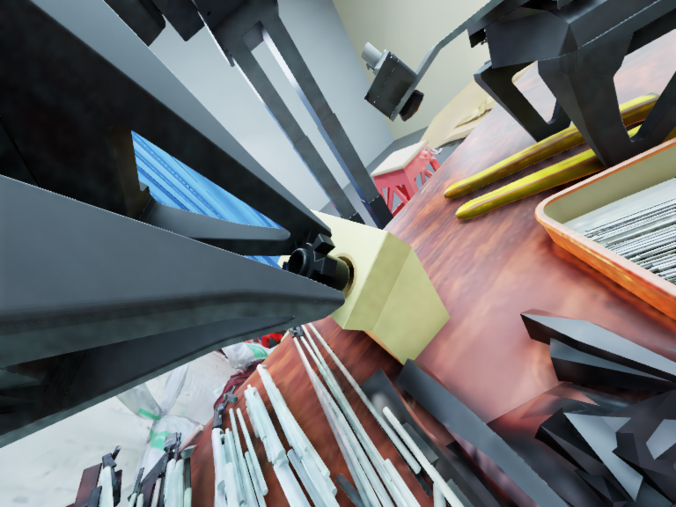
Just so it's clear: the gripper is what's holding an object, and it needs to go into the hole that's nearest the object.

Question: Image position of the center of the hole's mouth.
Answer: (337, 277)
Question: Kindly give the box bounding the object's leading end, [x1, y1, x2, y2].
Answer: [326, 260, 350, 294]
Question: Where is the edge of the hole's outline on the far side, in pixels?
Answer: (324, 273)
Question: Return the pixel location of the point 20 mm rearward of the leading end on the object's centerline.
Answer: (294, 264)
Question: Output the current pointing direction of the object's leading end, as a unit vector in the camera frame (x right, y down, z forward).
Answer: [0.72, 0.28, 0.63]
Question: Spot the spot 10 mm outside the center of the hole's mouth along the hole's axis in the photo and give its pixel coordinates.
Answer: (319, 271)
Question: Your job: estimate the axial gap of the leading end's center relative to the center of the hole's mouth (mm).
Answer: 2.6 mm
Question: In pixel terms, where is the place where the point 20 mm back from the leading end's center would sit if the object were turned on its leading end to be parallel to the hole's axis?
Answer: (295, 264)
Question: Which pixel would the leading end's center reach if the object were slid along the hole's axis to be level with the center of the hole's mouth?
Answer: (342, 278)
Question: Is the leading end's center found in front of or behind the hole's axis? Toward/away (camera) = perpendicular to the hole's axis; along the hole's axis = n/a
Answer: in front
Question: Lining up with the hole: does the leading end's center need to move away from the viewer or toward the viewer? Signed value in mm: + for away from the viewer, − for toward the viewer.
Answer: +3.1
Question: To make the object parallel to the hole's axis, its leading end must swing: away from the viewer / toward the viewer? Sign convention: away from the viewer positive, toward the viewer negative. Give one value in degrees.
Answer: +1.0
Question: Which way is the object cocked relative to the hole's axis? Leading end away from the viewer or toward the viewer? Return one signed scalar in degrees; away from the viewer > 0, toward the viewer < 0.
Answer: -1.0
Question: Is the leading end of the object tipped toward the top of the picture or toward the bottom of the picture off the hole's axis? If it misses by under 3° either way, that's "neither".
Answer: neither
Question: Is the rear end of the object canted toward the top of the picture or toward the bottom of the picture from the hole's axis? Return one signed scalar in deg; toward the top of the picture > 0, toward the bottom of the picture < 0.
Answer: -0.3
